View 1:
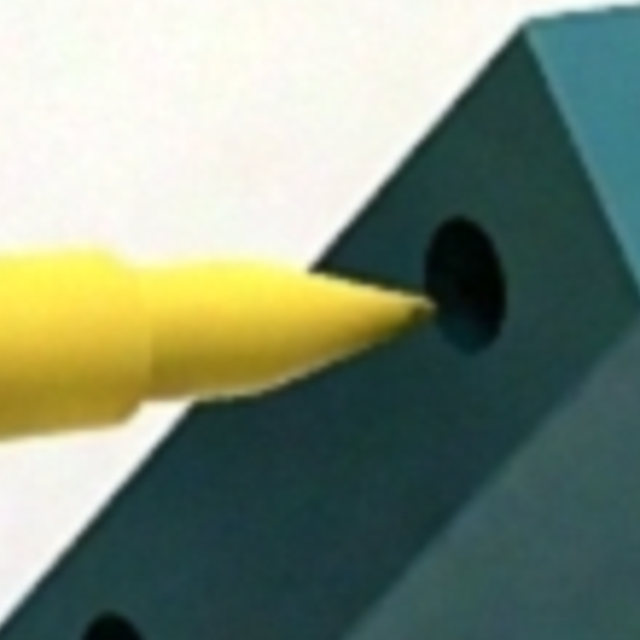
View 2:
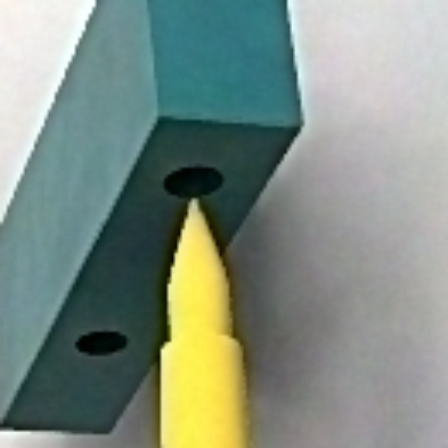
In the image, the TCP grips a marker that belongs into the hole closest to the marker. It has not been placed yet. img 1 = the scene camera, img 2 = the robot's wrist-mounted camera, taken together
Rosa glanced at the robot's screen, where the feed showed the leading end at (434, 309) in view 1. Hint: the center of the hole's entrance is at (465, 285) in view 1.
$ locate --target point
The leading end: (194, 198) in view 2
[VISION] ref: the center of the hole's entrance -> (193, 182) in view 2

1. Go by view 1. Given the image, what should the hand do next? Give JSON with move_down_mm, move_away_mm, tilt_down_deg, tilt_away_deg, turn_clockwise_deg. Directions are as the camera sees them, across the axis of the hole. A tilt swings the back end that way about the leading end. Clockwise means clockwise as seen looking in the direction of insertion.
{"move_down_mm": -1.1, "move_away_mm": -1.2, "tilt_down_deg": 3, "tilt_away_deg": -1, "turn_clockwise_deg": 0}
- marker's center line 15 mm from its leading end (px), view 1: (210, 329)
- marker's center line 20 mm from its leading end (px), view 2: (201, 337)
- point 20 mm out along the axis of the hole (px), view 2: (208, 320)
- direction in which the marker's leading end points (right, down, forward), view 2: [-0.01, -0.88, 0.47]
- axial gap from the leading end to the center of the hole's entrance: 1.5 mm
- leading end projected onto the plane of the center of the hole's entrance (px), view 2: (193, 188)
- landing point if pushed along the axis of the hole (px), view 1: (455, 306)
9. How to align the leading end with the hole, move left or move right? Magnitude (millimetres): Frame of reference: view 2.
right, 0.1 mm
